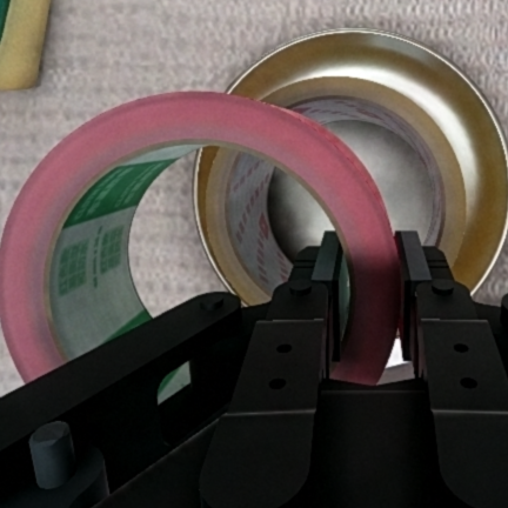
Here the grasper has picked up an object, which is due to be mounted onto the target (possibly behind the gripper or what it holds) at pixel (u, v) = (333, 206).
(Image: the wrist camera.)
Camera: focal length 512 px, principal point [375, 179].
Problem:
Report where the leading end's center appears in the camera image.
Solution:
[242, 253]

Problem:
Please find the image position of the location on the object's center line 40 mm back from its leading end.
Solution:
[205, 289]

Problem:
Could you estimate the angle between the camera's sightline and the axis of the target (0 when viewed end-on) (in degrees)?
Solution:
8°

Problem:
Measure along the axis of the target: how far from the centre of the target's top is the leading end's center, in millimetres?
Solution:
Unclear when looking along the axis: probably 2 to 21 mm. A look from the side would settle it.

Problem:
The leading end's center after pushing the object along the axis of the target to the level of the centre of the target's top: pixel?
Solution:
[248, 250]

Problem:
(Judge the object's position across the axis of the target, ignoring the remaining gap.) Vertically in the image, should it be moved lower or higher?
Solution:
Higher

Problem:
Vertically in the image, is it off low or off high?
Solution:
Low

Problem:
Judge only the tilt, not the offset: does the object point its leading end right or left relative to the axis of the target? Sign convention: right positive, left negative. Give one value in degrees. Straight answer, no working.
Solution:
-4

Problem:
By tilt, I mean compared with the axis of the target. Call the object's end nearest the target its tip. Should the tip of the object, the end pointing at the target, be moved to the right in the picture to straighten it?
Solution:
Yes

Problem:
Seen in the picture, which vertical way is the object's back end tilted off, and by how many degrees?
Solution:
Down, 6°

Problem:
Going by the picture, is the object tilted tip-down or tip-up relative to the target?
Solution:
tip-up

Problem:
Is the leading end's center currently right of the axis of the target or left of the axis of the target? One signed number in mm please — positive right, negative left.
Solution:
-30.0

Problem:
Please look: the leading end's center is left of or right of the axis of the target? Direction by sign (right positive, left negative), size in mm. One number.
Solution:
-30.0
